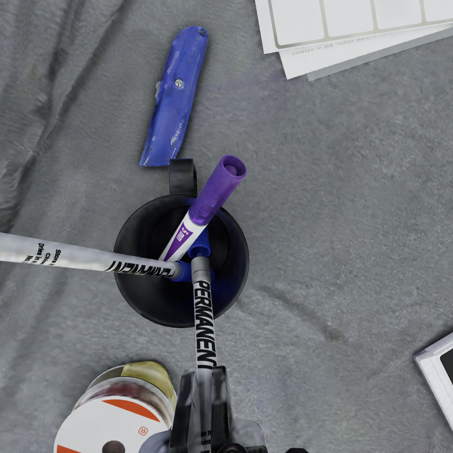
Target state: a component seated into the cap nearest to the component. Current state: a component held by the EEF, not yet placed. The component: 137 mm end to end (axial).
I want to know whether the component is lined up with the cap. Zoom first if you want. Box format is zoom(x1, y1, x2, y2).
zoom(150, 210, 250, 310)
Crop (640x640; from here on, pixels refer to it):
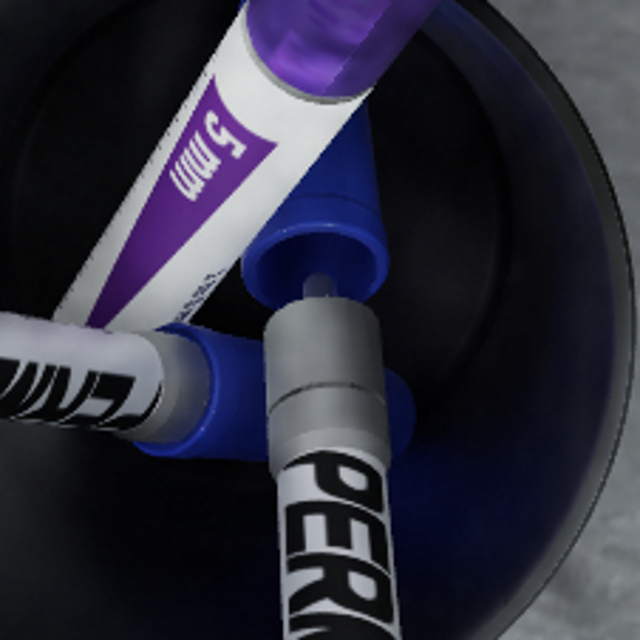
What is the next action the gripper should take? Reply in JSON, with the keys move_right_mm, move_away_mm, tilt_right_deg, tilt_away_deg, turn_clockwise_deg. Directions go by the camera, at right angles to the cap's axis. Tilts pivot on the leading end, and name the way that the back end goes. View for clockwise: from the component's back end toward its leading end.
{"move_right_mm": -0.2, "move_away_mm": -0.1, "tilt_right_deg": 1, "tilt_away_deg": -1, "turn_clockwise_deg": 0}
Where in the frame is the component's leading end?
[318, 276]
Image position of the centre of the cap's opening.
[316, 271]
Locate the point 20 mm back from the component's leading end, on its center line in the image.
[328, 423]
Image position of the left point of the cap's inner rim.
[253, 277]
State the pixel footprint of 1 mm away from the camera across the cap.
5.5
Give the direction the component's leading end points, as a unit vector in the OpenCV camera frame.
[-0.12, -0.72, 0.69]
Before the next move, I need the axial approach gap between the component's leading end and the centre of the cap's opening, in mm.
1
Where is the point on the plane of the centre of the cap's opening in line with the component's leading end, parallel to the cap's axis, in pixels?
[318, 272]
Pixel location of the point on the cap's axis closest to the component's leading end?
[316, 275]
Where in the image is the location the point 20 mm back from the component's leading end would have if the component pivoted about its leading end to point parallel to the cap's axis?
[330, 421]
